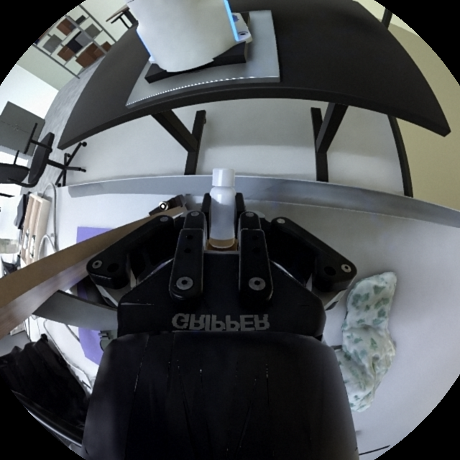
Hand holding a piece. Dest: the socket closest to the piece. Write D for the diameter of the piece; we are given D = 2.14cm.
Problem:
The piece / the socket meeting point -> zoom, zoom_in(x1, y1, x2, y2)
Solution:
zoom_in(150, 120, 310, 280)
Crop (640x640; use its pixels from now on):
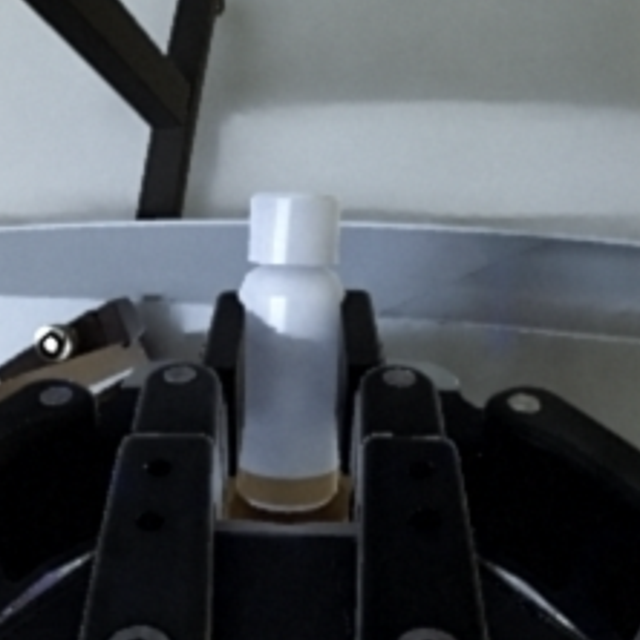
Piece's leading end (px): [286, 495]
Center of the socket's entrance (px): [288, 505]
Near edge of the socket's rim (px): [293, 542]
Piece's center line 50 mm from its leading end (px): [293, 259]
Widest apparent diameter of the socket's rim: 125 px
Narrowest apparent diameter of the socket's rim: 69 px
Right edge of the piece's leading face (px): [334, 495]
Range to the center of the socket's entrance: 16.2 cm
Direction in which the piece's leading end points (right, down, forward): [-0.04, 0.96, 0.29]
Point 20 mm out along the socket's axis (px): [280, 423]
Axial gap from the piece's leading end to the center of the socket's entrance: 2.3 mm
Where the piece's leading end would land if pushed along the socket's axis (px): [287, 504]
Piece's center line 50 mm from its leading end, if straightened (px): [262, 269]
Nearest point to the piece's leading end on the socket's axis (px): [288, 496]
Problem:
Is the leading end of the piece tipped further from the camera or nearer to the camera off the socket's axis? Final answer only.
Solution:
Nearer
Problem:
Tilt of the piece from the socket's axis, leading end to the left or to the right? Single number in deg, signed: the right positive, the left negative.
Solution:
-7
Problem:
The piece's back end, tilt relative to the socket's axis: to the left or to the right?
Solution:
Right
